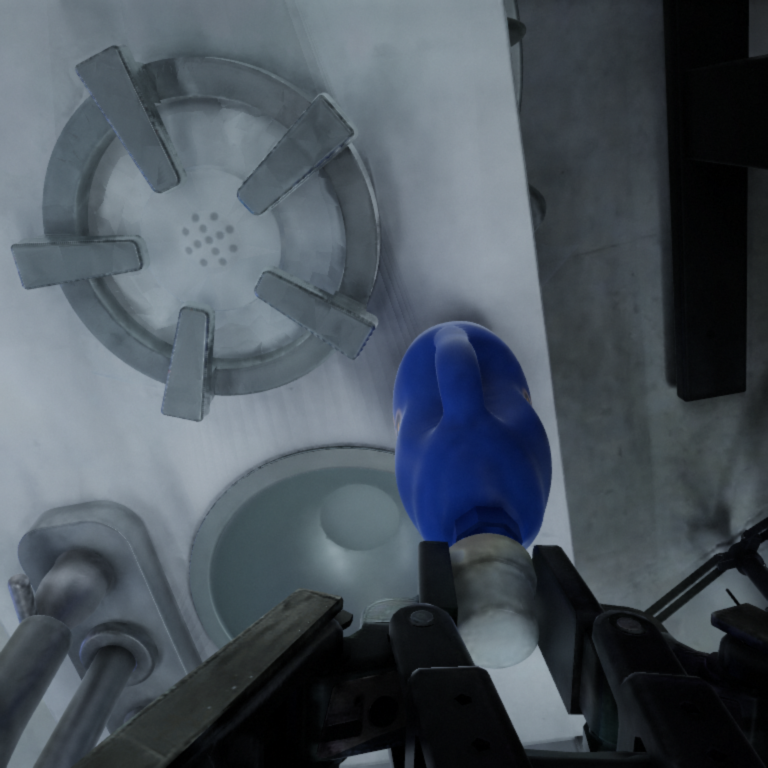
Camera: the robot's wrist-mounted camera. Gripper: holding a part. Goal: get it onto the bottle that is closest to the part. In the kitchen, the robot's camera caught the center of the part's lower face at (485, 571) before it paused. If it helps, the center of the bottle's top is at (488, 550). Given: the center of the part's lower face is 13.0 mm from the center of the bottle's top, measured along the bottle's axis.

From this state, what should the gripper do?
Shift the part 0.0018 m right and 0.0038 m away from the camera. Then guide it straight on.
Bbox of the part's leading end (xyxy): [437, 531, 533, 607]
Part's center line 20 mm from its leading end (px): (495, 627)
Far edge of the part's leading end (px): (492, 607)
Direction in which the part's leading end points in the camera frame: [0.03, -0.40, 0.92]
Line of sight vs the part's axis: 40 degrees
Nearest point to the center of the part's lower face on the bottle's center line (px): (494, 581)
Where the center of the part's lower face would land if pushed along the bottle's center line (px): (479, 540)
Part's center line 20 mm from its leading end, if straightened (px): (495, 627)
